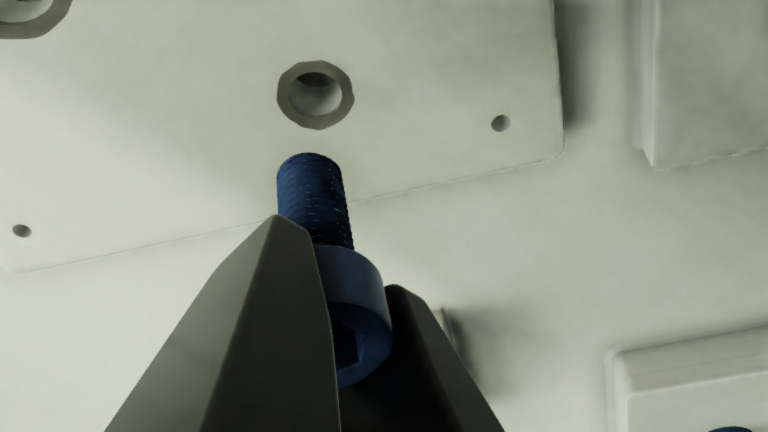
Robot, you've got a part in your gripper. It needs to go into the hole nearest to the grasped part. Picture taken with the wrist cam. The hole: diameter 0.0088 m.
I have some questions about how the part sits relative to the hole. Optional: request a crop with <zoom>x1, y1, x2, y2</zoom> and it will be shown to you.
<zoom>110, 0, 510, 400</zoom>
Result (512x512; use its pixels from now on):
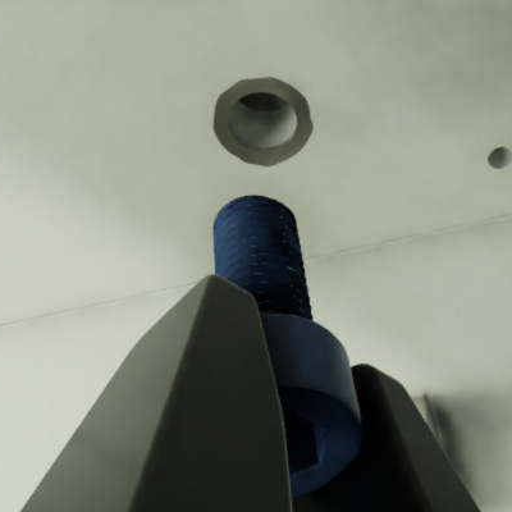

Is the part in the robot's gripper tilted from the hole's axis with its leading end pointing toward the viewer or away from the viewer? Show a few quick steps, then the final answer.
If it were straight, the part would be seen about 39° from end-on
It's seen about 35° from end-on
Its tail end leans 39 - 35 = 4° toward the viewer, so its leading end points away from the viewer
So: away

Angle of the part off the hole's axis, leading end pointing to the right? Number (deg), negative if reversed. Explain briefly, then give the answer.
Leading end at [254, 227]
10 mm back along its center line: [261, 291]
If it were straight, that would be at [251, 296]
The difference has a component of 10.3 px to the right
At about 11.21 px/mm, that's 10.3 / 11.21 = 0.9 mm
Its tail end leans asin(0.9 / 10) = 5° that way, so its leading end points to the left
So: -5

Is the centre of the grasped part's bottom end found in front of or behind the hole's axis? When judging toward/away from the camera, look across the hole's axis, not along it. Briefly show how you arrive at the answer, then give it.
Leading end at [254, 227], hole at [262, 122]
Gap along the axis ≈ 29.7 mm
Pushed straight in, it lands at [262, 75]
Its miss has a component of 46.9 px toward the viewer
Scale that way ≈ 7.0 px/mm
Offset = 46.9 / 7.0 = 6.7 mm
So: in front

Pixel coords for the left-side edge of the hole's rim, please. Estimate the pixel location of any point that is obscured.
[227, 120]

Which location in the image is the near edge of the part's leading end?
[256, 191]
